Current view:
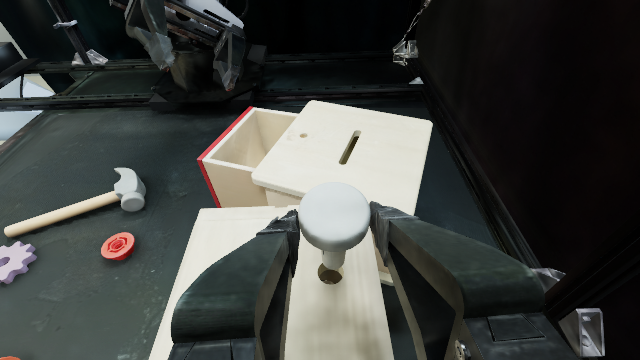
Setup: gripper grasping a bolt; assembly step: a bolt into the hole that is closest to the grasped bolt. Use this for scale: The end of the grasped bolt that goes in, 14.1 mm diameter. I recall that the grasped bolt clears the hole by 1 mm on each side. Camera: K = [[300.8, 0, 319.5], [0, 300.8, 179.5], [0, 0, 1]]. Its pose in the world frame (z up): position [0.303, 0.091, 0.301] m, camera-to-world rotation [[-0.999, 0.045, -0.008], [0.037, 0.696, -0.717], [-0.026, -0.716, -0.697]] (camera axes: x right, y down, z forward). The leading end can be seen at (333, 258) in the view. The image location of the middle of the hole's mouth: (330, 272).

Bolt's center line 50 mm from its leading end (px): (334, 215)
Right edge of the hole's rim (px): (343, 272)
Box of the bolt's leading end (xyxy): [321, 248, 344, 269]
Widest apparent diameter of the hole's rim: 26 px
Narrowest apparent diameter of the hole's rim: 24 px
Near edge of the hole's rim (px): (330, 284)
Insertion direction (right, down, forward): [0.03, 0.72, 0.70]
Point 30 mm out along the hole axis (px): (330, 244)
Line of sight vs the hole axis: 29°
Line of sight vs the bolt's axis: 24°
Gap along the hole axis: 10 mm
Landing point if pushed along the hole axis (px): (333, 267)
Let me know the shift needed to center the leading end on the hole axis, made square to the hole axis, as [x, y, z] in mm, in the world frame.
[1.8, 2.9, 0.0]
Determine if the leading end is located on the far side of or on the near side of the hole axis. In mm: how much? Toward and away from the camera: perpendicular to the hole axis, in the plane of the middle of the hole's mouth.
Far side, 3 mm
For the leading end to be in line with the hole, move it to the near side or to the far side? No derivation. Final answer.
Near side
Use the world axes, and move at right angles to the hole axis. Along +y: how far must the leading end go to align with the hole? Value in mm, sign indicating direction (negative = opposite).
3
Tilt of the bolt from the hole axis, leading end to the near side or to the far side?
Far side
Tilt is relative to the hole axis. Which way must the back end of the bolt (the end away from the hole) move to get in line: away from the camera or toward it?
Away from the camera
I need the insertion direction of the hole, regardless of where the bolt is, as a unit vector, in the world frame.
[0.00, 0.00, -1.00]
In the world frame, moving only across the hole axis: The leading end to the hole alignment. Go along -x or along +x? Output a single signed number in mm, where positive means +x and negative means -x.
2
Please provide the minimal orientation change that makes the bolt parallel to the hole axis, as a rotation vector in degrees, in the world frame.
[7, 0, 0]
